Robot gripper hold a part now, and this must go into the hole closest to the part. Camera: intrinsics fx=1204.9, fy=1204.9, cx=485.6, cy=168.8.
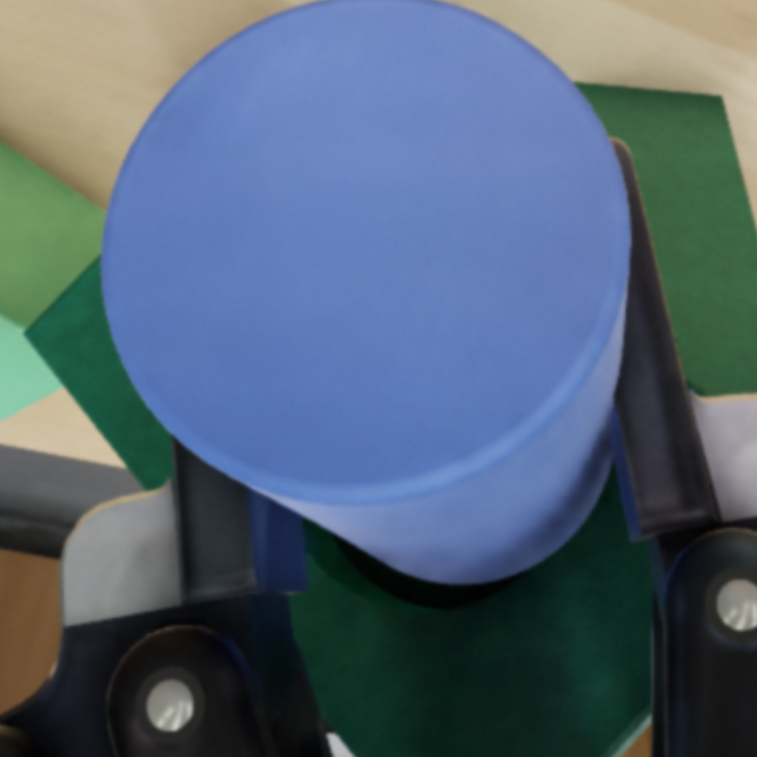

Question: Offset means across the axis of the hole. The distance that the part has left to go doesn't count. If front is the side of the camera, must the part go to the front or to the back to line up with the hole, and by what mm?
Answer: To the back, 6.6 mm.
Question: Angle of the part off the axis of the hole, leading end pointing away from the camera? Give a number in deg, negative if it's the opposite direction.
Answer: 7.9
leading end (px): (462, 422)
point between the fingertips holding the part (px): (404, 193)
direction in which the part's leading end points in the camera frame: [0.07, 0.40, 0.91]
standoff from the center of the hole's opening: 7.8 mm
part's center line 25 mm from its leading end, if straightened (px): (401, 394)
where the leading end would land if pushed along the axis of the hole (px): (478, 430)
